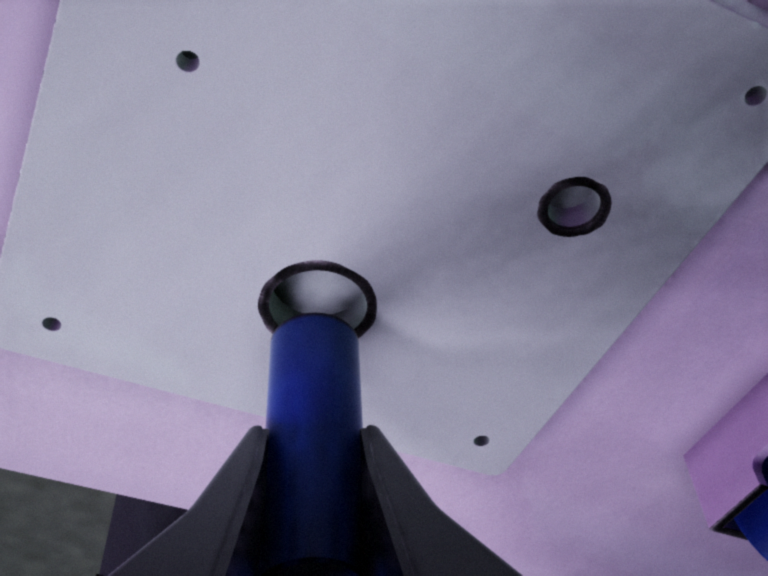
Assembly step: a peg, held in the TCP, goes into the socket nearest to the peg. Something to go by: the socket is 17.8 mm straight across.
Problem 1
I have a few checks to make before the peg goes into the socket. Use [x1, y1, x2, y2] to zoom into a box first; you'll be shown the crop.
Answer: [120, 156, 540, 576]
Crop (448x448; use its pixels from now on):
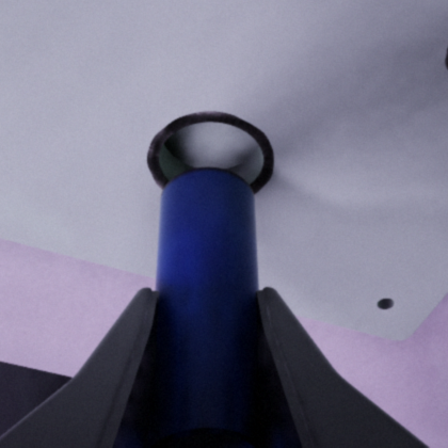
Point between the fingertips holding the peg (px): [202, 305]

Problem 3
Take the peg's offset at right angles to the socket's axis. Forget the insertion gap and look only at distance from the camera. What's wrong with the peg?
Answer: Too far from the camera.

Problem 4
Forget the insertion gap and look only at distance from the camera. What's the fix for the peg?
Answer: Move it toward the camera.
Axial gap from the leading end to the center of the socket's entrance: 6.3 mm
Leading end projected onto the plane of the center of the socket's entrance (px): [208, 174]

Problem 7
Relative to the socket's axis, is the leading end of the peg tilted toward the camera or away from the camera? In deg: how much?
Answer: 0 degrees
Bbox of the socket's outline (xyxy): [158, 122, 263, 199]
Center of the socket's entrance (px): [211, 162]
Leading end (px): [207, 199]

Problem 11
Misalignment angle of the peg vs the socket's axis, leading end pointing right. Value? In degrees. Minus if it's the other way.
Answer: -1

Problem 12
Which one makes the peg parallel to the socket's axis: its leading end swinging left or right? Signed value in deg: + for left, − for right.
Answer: -1
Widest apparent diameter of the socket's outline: 105 px
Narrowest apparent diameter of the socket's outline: 77 px
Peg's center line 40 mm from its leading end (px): [206, 400]
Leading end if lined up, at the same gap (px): [210, 187]
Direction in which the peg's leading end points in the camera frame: [-0.05, -0.65, 0.76]
